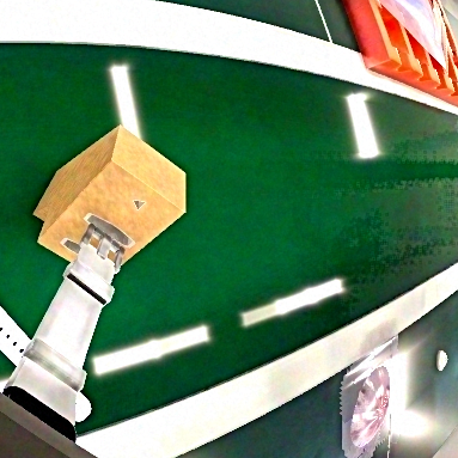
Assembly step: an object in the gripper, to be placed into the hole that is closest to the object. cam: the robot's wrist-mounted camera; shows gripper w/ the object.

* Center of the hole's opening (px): [110, 230]
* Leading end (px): [108, 236]
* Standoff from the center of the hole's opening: 5.3 mm
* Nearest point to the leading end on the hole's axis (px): [109, 237]
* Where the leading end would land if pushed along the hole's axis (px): [109, 229]
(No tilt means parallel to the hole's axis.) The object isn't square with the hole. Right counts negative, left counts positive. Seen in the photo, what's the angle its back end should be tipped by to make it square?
-7°
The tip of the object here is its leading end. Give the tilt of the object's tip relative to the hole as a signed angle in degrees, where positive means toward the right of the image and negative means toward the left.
+7°
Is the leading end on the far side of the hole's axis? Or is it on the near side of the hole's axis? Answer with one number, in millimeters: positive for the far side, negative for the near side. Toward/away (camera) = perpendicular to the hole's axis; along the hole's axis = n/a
-0.6
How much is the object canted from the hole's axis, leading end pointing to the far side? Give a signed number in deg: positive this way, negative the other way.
12
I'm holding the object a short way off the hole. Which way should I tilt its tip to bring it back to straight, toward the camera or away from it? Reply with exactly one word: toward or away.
toward
